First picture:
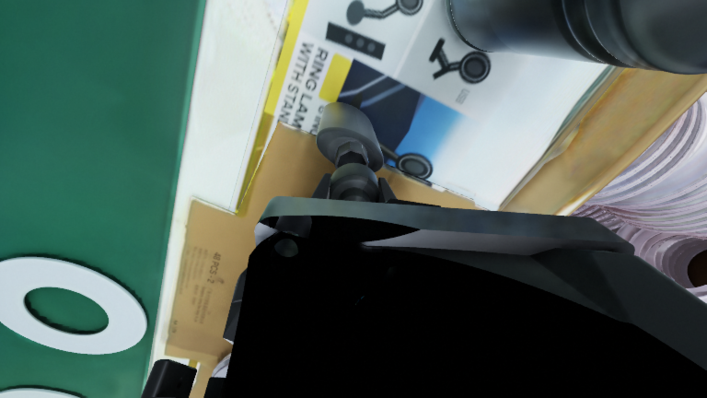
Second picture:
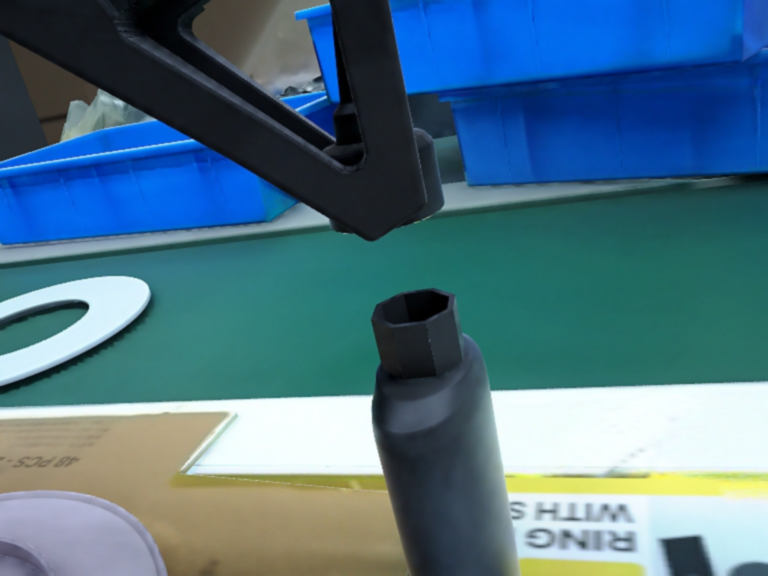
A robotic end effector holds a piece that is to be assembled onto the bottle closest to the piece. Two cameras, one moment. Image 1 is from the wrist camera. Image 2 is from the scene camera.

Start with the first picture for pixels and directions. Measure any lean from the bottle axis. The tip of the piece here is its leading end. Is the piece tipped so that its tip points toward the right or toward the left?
Its tip points toward the right.

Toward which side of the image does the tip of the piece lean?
Right

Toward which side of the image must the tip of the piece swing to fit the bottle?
Left

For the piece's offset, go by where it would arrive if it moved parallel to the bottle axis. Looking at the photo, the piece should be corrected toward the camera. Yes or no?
Yes
